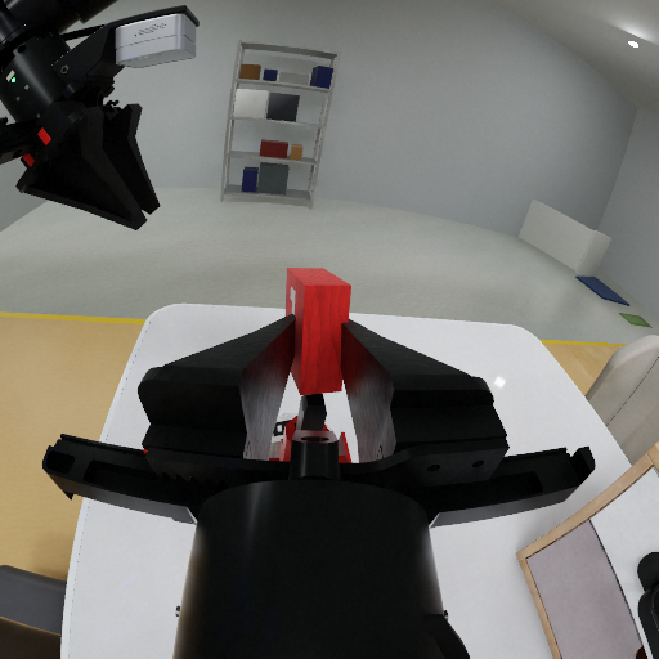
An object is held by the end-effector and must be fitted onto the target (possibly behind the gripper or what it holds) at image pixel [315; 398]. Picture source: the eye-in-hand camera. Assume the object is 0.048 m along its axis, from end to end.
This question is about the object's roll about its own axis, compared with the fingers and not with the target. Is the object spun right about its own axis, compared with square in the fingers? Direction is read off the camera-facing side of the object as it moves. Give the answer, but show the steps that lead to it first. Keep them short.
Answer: Across its leading end, its midline runs from (291, 374) to (328, 371)
Square in the fingers, that would run from (290, 372) to (329, 374)
So it's rolled about 15° right
So: yes

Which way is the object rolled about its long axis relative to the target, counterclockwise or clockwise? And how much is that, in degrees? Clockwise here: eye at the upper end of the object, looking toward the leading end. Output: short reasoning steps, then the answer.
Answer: Across its leading end, its midline runs from (291, 374) to (328, 371)
Matched to the target, that would run from (290, 372) to (329, 373)
So it's rolled about 10° counterclockwise
So: 10° counterclockwise

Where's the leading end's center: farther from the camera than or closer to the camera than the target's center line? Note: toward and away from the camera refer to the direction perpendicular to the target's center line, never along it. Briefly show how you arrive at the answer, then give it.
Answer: Leading end at (310, 373), target at (315, 398)
Gap along the axis ≈ 11.9 mm
Pushed straight on, it lands at (307, 389)
Its miss has a component of 7.2 px farther from the camera
Scale that way ≈ 1.44 px/mm
Offset = 7.2 / 1.44 = 5.0 mm
So: farther

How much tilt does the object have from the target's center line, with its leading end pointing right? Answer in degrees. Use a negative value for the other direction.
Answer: 7

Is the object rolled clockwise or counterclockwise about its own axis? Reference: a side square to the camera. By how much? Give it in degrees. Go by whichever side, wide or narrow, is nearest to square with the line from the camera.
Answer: 15° counterclockwise

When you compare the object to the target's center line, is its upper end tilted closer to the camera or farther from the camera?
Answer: farther

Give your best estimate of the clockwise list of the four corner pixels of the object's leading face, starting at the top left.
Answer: (284, 357), (318, 355), (341, 391), (300, 395)

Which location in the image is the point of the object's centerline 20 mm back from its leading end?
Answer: (312, 334)
